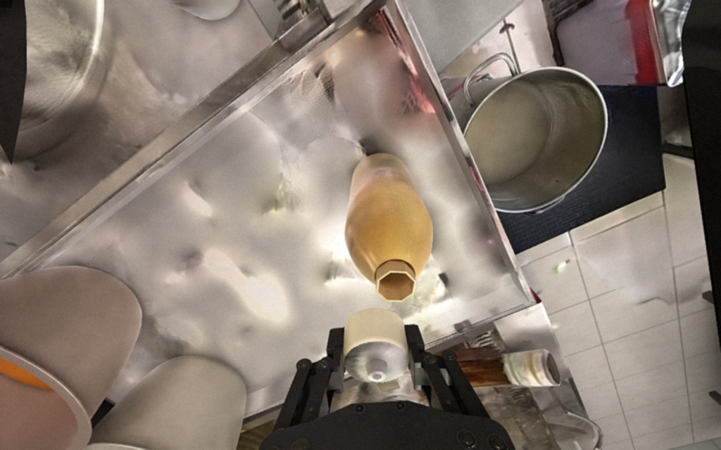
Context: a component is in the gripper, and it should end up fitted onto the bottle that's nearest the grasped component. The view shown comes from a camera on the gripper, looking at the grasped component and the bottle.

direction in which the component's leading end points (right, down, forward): [0.00, -0.46, 0.89]
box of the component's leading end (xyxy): [344, 305, 404, 348]
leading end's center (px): (374,328)
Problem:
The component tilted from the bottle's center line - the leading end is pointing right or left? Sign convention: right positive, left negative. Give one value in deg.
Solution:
0
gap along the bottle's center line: 44.0 mm
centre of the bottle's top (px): (396,286)
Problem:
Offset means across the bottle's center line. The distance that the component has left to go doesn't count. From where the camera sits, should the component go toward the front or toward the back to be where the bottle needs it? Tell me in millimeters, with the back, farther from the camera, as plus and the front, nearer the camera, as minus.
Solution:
+6.1 mm
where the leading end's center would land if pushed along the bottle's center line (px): (371,282)
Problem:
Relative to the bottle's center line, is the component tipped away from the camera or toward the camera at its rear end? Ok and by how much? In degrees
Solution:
away, 1°
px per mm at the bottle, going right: 1.3
